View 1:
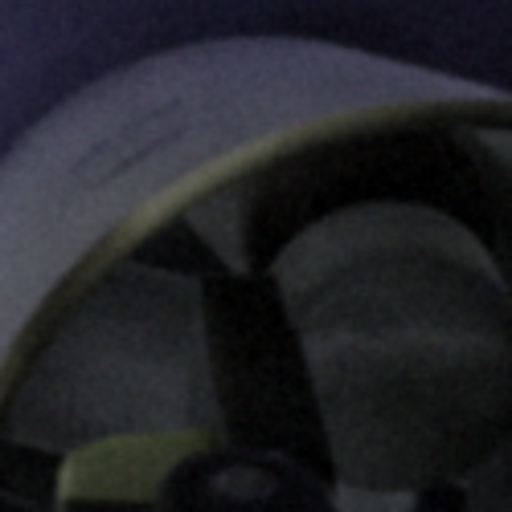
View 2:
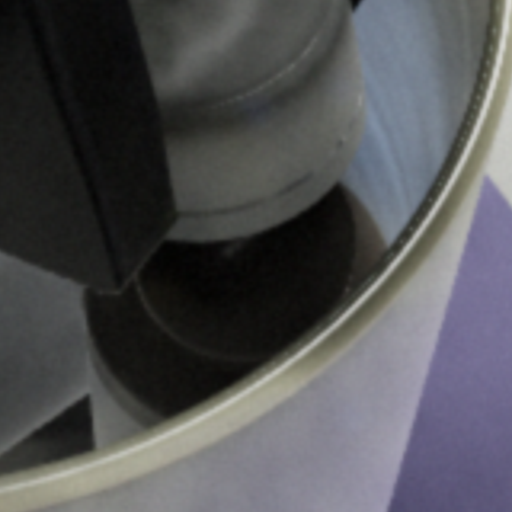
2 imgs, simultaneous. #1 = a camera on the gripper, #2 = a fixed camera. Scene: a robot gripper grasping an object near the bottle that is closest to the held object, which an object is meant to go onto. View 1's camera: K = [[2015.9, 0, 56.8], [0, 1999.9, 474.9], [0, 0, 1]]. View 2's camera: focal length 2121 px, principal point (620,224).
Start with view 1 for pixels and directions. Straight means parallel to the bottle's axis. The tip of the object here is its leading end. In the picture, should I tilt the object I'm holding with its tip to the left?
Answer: Yes
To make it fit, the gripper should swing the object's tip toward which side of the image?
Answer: Left
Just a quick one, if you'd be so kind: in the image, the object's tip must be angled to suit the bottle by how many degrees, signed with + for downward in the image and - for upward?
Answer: +13°
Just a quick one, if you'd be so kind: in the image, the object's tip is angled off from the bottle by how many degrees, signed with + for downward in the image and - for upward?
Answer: -13°
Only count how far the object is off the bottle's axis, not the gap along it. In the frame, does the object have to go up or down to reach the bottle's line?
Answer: It has to go up in the frame.
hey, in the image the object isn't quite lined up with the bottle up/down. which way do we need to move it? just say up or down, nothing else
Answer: up
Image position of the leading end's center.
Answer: (377,316)
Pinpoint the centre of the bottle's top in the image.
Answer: (394,247)
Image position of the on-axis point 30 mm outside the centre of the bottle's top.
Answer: (485,308)
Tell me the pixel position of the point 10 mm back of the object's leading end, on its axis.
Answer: (396,365)
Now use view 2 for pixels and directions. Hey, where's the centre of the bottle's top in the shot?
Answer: (245,235)
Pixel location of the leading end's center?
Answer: (214,119)
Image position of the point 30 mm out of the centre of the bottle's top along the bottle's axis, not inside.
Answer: (260,25)
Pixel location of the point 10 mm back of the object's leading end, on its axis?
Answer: (192,28)
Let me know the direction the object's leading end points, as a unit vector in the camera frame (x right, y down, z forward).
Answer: [-0.01, 0.57, 0.82]
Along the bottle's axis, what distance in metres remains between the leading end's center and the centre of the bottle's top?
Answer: 0.0083 m
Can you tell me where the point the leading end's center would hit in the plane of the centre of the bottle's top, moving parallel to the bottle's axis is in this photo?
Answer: (212,172)
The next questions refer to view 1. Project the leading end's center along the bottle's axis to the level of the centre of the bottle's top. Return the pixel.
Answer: (357,299)
